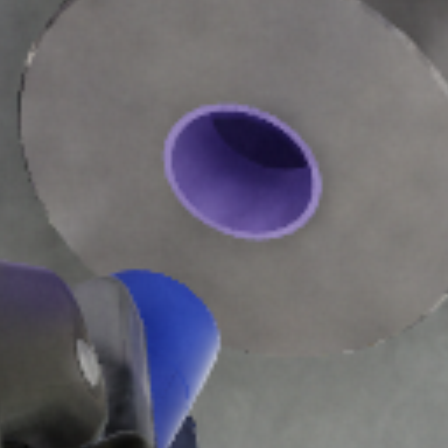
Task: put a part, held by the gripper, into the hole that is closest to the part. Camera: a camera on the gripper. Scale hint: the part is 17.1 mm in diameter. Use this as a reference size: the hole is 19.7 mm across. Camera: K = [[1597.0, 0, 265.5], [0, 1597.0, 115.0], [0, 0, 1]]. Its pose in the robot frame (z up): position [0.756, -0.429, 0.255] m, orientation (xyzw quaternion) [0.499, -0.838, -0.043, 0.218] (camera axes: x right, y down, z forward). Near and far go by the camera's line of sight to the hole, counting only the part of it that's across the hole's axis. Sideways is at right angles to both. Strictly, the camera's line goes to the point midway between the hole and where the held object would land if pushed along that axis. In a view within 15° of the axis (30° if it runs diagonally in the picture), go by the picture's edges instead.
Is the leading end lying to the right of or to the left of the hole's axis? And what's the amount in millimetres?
0.9 mm left
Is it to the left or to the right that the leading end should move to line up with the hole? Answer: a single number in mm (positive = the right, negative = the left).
0.9
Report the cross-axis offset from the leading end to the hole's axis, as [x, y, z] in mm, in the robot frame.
[3.3, -3.8, 3.1]
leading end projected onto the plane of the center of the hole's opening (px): (219, 199)
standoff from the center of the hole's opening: 26.3 mm
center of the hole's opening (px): (241, 173)
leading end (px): (153, 325)
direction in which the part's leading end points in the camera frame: [0.29, -0.51, 0.81]
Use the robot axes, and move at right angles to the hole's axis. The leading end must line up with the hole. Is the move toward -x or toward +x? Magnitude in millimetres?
3.3 mm +x
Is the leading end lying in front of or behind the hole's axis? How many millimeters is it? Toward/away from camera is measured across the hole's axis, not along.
5.9 mm behind
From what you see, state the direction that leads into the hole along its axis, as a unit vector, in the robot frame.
[0.00, -0.63, -0.78]
